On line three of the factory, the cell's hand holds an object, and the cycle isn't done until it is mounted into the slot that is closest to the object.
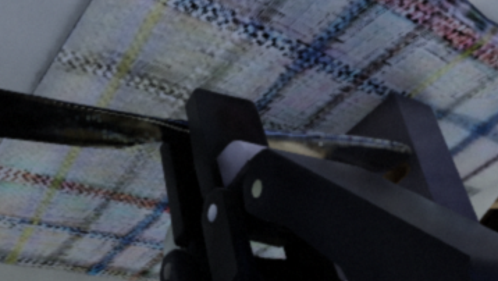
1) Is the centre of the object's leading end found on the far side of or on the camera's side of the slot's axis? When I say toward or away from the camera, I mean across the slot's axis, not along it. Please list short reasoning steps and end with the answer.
Leading end at (401, 160), slot at (389, 180)
Gap along the axis ≈ 1.9 mm
Pushed straight in, it lands at (404, 161)
Its miss has a component of 9.1 px towards the camera
Scale that way ≈ 1.7 px/mm
Offset = 9.1 / 1.7 = 5.4 mm
So: Camera's side
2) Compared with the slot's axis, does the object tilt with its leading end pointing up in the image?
Yes
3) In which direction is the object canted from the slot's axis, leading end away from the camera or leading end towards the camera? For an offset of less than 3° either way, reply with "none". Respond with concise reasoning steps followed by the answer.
Leading end at (401, 160)
50 mm back along its center line: (316, 147)
If it were straight, that would be at (308, 128)
The difference has a component of 11.4 px towards the camera
At about 1.56 px/mm, that's 11.4 / 1.56 = 7.3 mm
Its tail end leans asin(7.3 / 50) = 8° that way, so its leading end points away from the camera
So: Away
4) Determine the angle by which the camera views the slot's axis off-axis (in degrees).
46
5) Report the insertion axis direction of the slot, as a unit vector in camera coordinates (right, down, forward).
[0.82, 0.27, 0.50]
